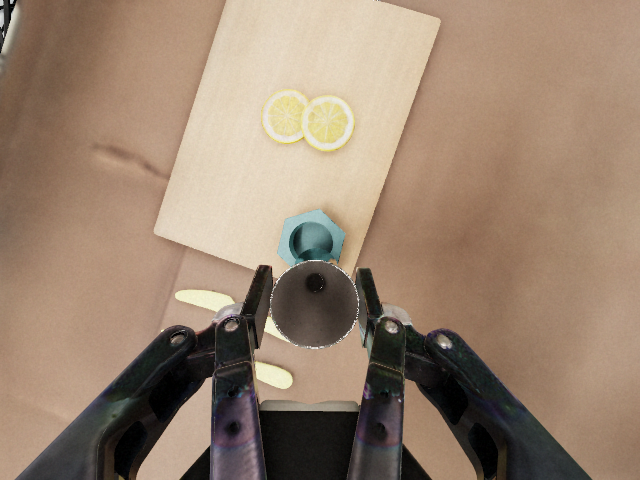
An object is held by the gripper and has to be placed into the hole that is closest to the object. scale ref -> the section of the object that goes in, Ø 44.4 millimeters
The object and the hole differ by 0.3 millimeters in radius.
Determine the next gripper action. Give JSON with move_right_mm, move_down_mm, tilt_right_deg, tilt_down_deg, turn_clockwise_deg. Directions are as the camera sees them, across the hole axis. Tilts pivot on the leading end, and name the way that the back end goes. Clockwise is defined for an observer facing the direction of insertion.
{"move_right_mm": -5.5, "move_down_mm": -26.5, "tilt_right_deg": -4, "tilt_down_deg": -1, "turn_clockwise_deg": 0}
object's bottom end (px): x=315, y=270
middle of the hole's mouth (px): x=310, y=243
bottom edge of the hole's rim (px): x=310, y=265
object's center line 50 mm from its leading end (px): x=315, y=280
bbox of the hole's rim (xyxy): [288, 221, 333, 265]
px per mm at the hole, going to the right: 1.0
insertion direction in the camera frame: [0.06, -0.02, 1.00]
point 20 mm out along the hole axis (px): x=308, y=244
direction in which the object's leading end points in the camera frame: [-0.01, -0.03, 1.00]
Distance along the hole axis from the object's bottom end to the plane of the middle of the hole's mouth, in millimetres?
Hard to tell when looking along the axis: probably 0 to 13 mm. A side view would settle it.
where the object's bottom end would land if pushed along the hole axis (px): x=316, y=269
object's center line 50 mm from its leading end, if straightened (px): x=311, y=279
